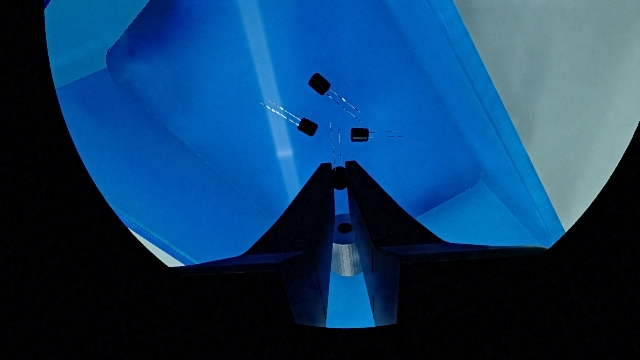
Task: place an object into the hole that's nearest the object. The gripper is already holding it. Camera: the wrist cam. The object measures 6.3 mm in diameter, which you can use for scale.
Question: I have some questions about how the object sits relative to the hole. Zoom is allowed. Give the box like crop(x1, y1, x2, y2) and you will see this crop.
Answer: crop(250, 110, 410, 270)
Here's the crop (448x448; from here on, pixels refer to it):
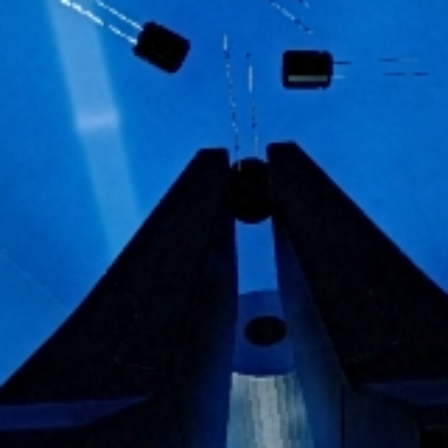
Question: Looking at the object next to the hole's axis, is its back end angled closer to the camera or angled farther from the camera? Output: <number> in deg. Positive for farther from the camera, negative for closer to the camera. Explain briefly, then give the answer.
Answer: If it were straight, the object would be seen about 56° from end-on
It's seen about 52° from end-on
Its back end leans 56 - 52 = 4° closer to the camera, so its leading end points farther from the camera
Final answer: -4
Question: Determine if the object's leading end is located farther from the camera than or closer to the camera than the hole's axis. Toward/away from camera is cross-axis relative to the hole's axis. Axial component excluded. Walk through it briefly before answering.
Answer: Leading end at (253, 212), hole at (265, 330)
Gap along the axis ≈ 25.3 mm
Pushed straight in, it lands at (267, 339)
Its miss has a component of 9.2 px closer to the camera
Scale that way ≈ 4.19 px/mm
Offset = 9.2 / 4.19 = 2.2 mm
Final answer: Closer
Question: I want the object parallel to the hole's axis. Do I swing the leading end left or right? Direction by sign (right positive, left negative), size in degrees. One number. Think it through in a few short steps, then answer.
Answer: Leading end at (253, 212)
20 mm back along its center line: (241, 94)
If it were straight, that would be at (240, 89)
The difference has a component of 1.4 px right
At about 7.51 px/mm, that's 1.4 / 7.51 = 0.2 mm
Its back end leans asin(0.2 / 20) = 1° that way, so its leading end points left
Final answer: +1
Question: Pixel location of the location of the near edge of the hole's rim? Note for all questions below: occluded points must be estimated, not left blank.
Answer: (267, 346)
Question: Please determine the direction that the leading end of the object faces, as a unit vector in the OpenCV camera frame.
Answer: [0.12, 0.79, 0.60]
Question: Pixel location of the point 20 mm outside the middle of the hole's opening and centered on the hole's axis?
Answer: (255, 232)
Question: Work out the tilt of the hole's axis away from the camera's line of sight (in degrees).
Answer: 48°
